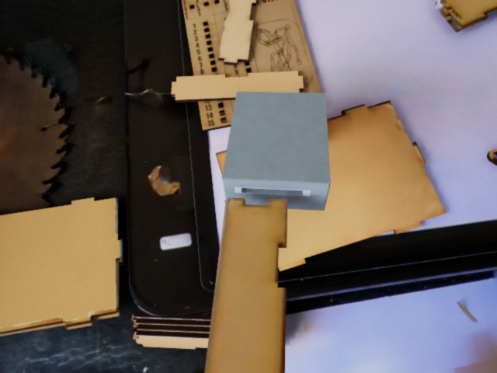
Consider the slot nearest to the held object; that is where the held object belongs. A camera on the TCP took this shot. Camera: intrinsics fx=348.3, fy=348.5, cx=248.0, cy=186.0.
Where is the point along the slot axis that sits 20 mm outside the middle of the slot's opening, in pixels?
(269, 233)

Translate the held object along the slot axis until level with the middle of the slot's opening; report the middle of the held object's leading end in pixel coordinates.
(257, 189)

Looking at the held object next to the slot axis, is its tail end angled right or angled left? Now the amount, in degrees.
Right, 1°

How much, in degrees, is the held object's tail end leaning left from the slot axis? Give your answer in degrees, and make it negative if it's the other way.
-1

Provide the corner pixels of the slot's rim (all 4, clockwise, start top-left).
(241, 187), (303, 190), (302, 195), (241, 192)

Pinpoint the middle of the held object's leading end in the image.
(256, 200)

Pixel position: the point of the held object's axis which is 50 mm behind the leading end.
(247, 328)

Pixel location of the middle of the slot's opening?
(271, 191)

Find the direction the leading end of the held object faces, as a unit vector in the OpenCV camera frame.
[0.07, -0.85, 0.53]

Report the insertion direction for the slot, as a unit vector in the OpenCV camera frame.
[0.09, -0.80, 0.59]

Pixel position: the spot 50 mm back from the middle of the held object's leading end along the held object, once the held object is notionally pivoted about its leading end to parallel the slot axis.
(244, 325)

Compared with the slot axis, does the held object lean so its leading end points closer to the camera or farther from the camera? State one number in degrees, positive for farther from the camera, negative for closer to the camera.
-5

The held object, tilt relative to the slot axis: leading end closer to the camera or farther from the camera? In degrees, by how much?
Closer, 5°
